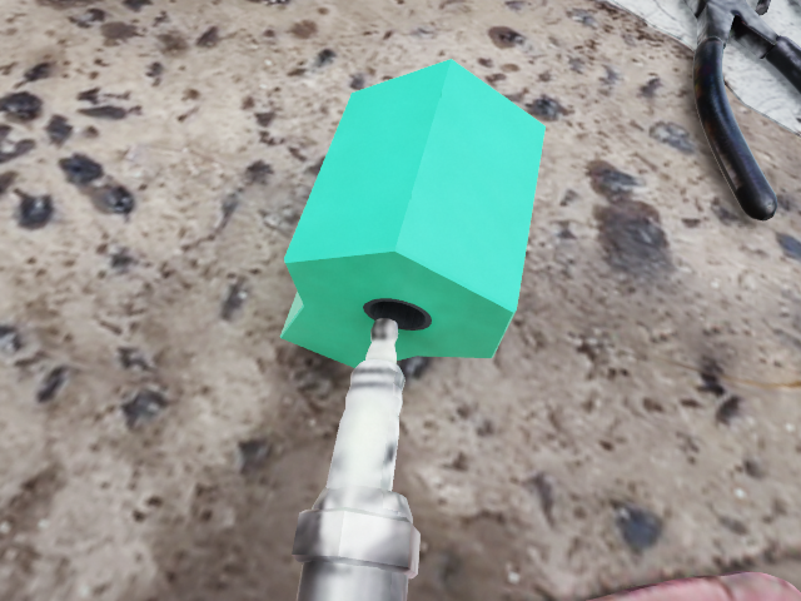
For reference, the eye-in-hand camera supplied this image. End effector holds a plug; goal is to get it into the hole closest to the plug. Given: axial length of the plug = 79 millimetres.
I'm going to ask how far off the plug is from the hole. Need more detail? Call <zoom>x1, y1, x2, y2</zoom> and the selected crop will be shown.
<zoom>240, 270, 530, 560</zoom>
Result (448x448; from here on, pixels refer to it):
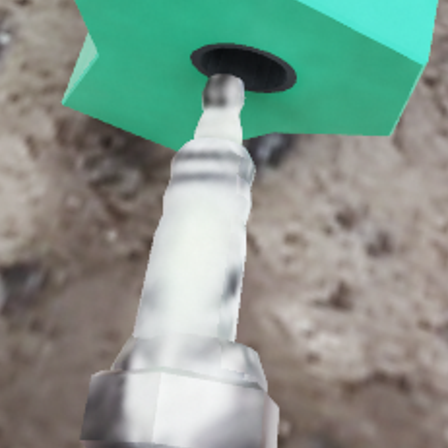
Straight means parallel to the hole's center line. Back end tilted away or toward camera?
toward
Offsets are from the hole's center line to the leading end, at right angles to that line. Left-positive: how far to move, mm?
-1.9 mm
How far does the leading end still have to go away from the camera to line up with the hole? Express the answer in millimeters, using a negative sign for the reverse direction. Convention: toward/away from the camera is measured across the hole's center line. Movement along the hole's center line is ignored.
-0.4
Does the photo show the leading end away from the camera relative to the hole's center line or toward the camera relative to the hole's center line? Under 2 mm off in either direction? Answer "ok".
ok
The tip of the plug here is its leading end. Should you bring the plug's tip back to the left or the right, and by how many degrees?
The right, 6°
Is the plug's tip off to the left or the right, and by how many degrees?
The left, 6°
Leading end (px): (225, 83)
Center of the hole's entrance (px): (243, 68)
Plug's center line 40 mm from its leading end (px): (176, 395)
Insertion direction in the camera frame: [0.24, -0.87, 0.42]
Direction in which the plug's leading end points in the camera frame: [0.12, -0.83, 0.55]
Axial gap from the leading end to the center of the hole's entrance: 2.7 mm
